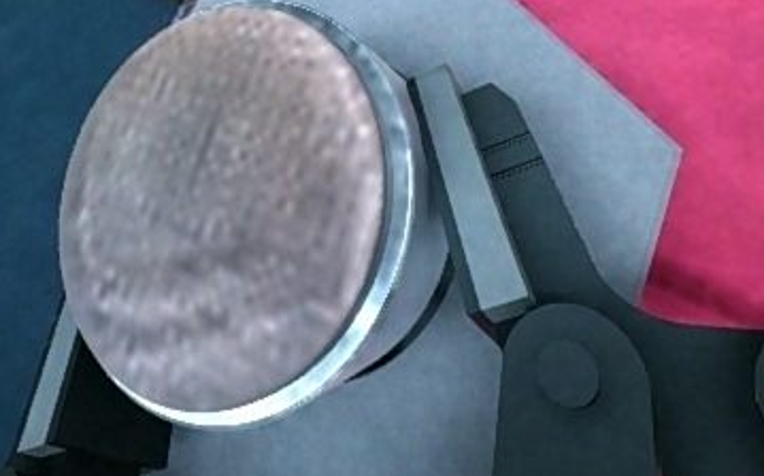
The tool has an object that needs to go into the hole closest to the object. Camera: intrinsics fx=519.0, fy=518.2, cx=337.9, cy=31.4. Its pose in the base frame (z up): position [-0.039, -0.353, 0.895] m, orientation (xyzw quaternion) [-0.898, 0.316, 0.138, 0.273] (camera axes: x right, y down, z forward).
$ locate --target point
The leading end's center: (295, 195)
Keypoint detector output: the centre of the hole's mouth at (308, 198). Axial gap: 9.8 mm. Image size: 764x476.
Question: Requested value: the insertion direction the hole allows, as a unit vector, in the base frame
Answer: [0.00, 0.00, -1.00]
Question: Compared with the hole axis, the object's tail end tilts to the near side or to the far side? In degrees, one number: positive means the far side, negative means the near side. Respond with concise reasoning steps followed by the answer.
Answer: If it were straight, the object would be seen about 31° from end-on
It's seen about 28° from end-on
Its tail end leans 31 - 28 = 3° to the near side, so its leading end points to the far side
So: -3
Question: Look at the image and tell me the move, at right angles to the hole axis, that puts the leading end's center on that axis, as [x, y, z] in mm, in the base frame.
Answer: [-1.6, 2.1, 0.0]
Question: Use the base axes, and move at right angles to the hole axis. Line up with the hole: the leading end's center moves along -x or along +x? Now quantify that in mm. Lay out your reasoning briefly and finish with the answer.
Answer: Move toward the bottom of the picture ≈ -0.1 mm, along [-0.77, -0.64, 0.00]
Move to the far side ≈ 2.7 mm, along [-0.64, 0.77, 0.00]
x: -0.1 × -0.77 + 2.7 × -0.64 = -1.7 mm
So: -x, 1.7 mm
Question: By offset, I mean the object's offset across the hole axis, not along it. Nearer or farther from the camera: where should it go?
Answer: farther
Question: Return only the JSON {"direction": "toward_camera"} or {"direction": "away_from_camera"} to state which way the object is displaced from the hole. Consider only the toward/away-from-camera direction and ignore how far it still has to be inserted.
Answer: {"direction": "toward_camera"}
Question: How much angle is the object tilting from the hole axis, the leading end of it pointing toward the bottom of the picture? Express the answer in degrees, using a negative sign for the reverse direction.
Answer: -4
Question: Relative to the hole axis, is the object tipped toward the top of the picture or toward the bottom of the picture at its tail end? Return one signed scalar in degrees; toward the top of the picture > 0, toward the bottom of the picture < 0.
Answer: -4
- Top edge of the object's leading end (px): (334, 45)
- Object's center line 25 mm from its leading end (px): (213, 184)
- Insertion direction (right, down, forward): [0.42, 0.40, 0.81]
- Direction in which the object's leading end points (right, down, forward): [0.39, 0.33, 0.86]
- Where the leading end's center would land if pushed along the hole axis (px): (319, 202)
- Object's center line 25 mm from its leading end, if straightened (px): (210, 170)
